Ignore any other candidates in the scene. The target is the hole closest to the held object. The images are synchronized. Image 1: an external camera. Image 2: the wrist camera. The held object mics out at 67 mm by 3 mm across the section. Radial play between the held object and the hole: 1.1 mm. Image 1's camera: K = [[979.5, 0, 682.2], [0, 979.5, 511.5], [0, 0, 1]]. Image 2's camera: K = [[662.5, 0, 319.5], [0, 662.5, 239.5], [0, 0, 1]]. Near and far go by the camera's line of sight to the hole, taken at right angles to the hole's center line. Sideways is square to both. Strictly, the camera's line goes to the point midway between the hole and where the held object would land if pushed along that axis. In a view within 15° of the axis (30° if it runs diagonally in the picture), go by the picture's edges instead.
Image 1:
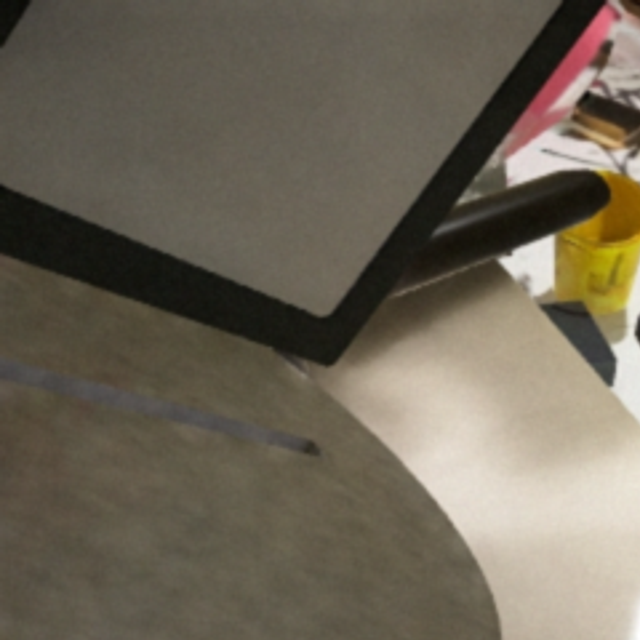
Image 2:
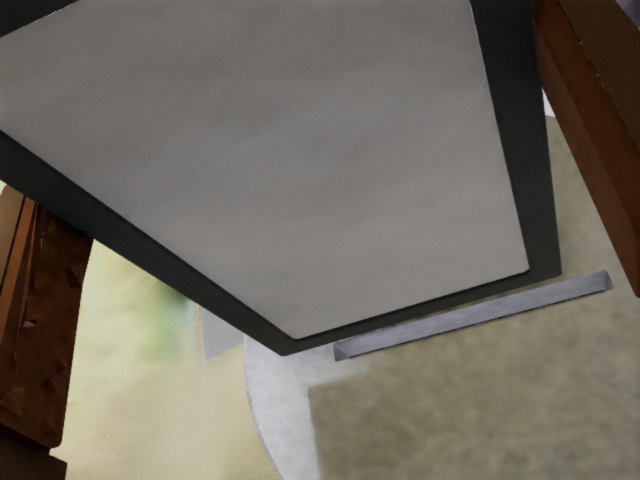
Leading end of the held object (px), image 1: x=135, y=296
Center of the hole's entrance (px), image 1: x=138, y=403
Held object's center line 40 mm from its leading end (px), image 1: x=325, y=23
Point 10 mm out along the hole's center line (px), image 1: x=180, y=344
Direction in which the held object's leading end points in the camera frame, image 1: [-0.64, 0.75, 0.16]
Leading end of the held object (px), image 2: x=413, y=312
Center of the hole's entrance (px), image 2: x=465, y=317
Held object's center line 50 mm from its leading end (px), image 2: x=344, y=220
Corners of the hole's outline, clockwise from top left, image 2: x=332, y=343, x=606, y=269, x=614, y=288, x=335, y=362
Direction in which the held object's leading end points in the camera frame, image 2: [0.35, 0.40, 0.85]
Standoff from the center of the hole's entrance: 14.5 mm
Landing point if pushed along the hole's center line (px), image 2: x=426, y=331
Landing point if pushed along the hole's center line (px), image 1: x=70, y=388
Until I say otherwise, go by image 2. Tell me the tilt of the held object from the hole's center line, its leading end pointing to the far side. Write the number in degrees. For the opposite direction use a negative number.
0
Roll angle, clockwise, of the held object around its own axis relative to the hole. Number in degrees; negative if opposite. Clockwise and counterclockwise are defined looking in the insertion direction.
-1
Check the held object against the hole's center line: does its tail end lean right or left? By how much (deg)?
0 deg
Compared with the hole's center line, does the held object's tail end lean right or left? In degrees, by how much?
0 deg
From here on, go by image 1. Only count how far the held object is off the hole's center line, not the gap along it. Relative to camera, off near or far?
Near
